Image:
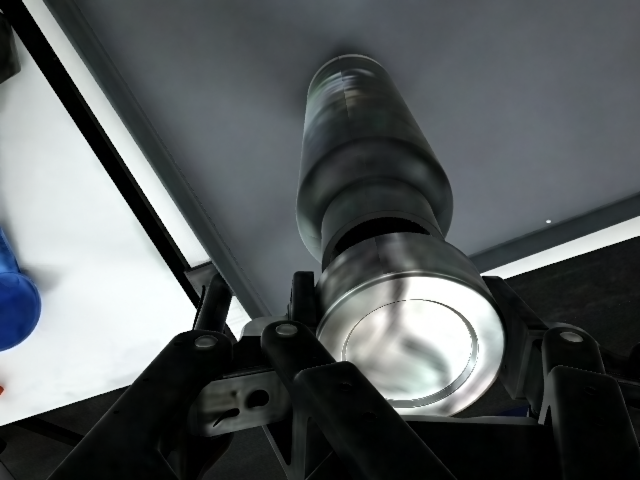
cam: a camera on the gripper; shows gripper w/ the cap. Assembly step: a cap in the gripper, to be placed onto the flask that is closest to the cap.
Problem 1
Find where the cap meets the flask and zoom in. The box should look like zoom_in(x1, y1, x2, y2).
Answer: zoom_in(230, 120, 530, 420)
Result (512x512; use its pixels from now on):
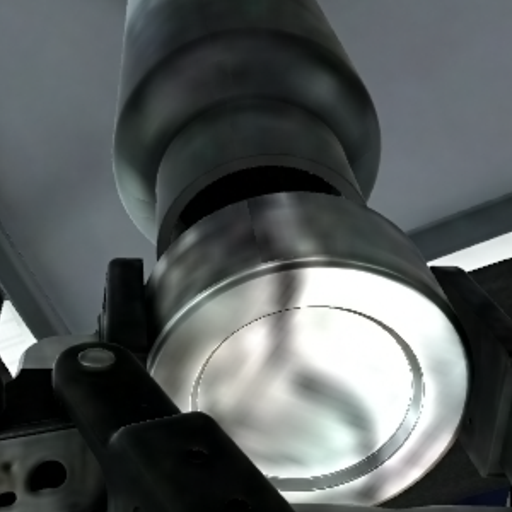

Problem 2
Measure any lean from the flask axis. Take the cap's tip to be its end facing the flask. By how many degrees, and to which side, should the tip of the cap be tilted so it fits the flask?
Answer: 2° to the right
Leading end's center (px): [285, 323]

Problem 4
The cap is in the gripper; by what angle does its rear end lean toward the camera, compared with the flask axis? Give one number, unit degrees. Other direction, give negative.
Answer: +2

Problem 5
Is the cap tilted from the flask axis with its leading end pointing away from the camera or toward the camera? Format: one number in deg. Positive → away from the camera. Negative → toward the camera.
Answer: +2
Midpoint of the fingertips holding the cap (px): [277, 299]
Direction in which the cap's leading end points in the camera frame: [-0.02, -0.44, 0.90]

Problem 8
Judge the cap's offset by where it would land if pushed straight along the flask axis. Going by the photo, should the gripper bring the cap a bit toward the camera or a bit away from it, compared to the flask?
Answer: A bit away from the camera, 2.5 mm.

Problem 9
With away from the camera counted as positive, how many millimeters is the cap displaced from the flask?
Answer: -2.5 mm
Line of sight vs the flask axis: 33 degrees
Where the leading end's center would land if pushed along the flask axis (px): [267, 241]
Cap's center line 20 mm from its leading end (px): [303, 391]
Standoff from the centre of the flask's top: 29.8 mm
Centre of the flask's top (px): [265, 251]
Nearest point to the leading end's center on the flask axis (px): [282, 335]
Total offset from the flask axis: 2.7 mm
